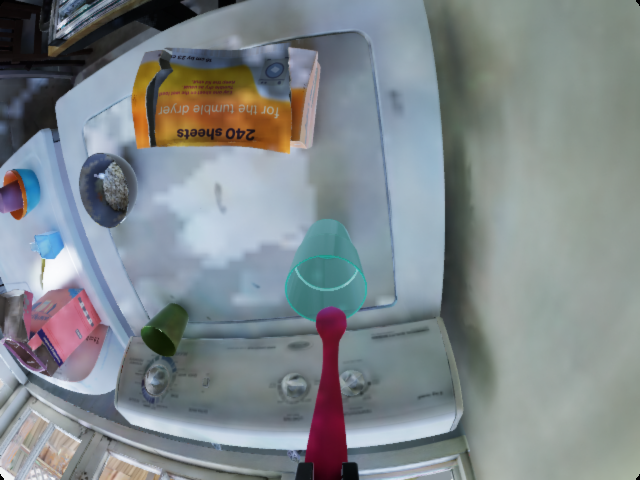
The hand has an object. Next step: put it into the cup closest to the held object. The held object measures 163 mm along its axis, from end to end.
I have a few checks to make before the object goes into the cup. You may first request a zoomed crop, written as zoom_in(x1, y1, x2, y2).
zoom_in(180, 160, 410, 390)
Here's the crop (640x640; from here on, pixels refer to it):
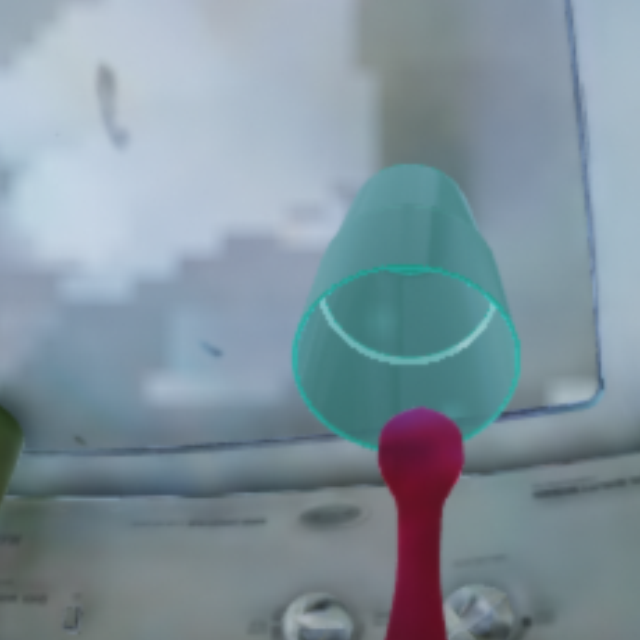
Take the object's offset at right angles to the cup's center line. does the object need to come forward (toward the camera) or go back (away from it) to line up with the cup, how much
back, 13.2 mm
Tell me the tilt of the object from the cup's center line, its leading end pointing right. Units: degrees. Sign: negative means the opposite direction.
+1
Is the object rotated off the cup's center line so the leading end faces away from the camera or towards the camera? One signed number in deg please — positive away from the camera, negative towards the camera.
+5
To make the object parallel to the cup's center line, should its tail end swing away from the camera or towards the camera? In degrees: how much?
Away, 5°
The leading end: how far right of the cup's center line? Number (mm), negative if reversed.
+5.8
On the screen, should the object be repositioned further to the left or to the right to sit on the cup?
It should be repositioned further to the left.
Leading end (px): (422, 410)
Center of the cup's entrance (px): (406, 367)
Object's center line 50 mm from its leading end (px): (418, 511)
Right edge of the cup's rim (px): (516, 368)
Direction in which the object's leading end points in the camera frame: [0.05, -0.32, 0.95]
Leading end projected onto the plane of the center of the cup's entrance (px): (422, 338)
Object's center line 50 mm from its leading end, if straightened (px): (421, 523)
